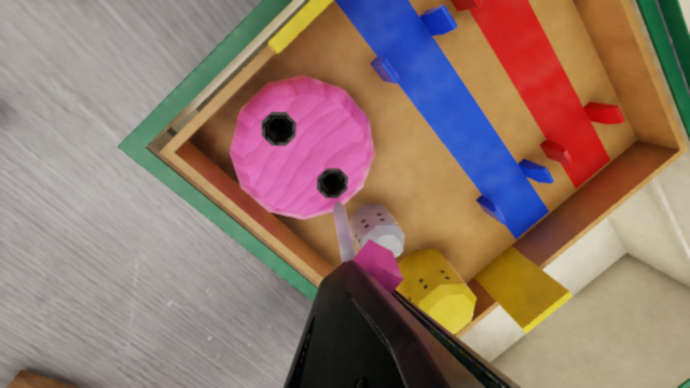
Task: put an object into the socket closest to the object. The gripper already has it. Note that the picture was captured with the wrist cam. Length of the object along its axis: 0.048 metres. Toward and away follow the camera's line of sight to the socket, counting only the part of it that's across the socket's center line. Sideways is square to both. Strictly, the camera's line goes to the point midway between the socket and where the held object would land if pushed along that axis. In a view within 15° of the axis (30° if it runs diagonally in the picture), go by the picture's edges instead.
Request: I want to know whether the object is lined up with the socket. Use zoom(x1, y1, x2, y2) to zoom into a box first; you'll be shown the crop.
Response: zoom(300, 150, 430, 280)
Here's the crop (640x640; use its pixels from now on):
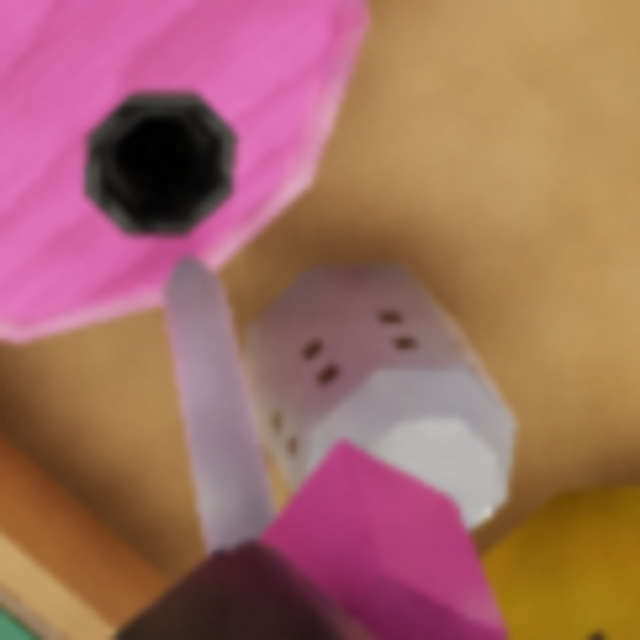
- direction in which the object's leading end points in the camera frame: [-0.11, -0.44, 0.89]

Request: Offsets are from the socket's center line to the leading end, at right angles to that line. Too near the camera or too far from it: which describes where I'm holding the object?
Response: Too far from it.
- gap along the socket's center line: 0.4 mm
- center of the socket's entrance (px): [161, 165]

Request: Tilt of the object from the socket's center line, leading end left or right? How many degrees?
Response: 7° right

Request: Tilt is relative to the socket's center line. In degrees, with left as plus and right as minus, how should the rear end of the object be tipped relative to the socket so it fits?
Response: -7°
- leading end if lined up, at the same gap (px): [162, 167]
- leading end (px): [187, 264]

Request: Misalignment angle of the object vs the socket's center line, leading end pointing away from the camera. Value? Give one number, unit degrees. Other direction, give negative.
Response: -3

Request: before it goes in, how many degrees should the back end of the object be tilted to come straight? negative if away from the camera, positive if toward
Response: +3°
